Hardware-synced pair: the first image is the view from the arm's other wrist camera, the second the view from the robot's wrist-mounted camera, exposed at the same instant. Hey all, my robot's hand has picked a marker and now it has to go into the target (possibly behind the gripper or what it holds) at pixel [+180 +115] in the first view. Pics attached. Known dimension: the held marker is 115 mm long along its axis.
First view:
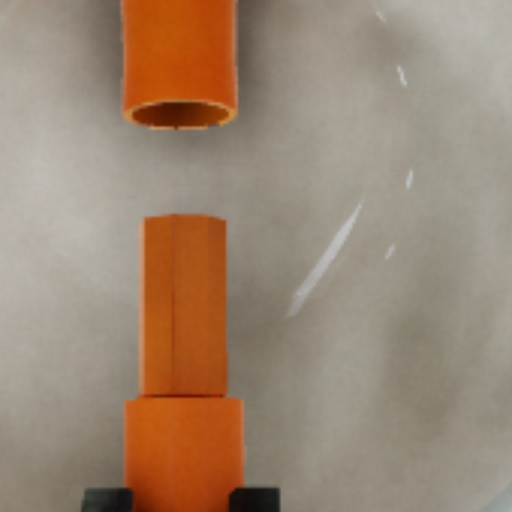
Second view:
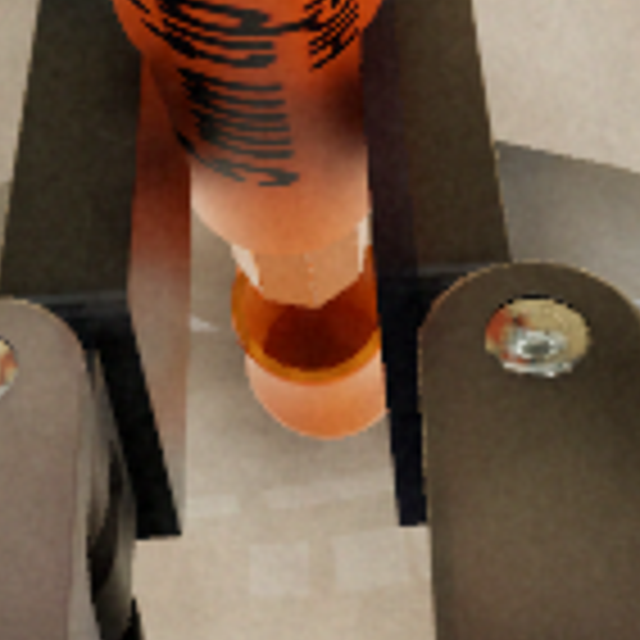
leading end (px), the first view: [182, 222]
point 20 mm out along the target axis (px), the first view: [181, 245]
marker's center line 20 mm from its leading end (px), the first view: [182, 353]
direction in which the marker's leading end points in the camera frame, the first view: [0.00, -0.99, 0.13]
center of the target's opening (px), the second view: [311, 301]
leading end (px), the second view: [301, 242]
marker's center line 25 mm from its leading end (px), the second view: [286, 161]
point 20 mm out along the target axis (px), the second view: [300, 250]
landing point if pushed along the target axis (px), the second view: [310, 283]
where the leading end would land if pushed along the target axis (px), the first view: [180, 118]

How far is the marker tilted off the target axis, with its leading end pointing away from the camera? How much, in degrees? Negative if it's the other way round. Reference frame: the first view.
0

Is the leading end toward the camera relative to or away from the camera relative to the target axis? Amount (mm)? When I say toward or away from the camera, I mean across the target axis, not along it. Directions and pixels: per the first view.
1.9 mm away

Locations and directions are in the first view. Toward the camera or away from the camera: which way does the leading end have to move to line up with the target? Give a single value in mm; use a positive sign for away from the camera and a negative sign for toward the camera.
-1.9
